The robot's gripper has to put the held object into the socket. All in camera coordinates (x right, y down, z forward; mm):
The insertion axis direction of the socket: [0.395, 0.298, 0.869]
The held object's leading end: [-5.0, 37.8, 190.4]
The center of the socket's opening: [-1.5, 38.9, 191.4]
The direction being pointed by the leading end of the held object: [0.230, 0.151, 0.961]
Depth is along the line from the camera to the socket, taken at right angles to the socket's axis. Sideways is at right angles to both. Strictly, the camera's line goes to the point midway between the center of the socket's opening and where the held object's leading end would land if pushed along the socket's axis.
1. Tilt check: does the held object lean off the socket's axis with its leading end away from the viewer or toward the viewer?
Away

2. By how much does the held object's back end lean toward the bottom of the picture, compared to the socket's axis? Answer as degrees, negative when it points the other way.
6

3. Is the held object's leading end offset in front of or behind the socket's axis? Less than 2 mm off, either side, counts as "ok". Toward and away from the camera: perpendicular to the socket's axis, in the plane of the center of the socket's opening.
Behind
